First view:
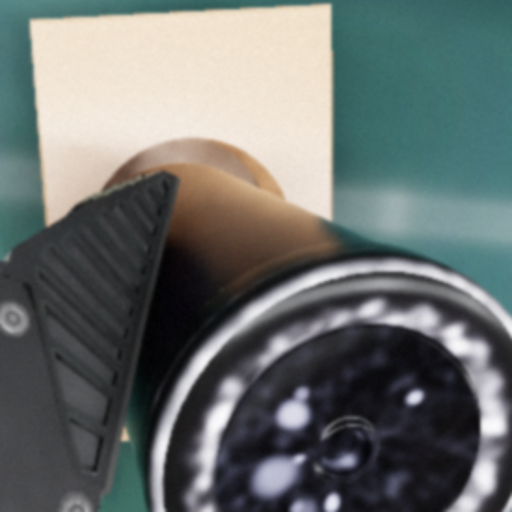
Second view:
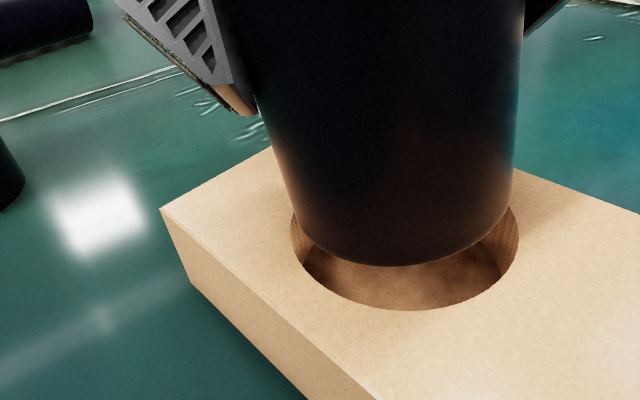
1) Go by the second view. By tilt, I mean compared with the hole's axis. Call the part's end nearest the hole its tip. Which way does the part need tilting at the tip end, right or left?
Left
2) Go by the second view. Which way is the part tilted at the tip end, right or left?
Right
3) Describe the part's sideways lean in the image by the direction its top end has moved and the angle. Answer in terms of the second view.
Left, 7°
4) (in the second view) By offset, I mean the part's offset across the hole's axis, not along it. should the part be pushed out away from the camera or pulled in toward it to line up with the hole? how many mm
pulled in toward the camera, 7.8 mm
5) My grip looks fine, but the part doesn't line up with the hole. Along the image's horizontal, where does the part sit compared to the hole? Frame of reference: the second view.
To the left of it.
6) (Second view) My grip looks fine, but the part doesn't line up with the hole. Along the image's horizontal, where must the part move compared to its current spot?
To the right of it.
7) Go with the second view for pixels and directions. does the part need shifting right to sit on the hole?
yes
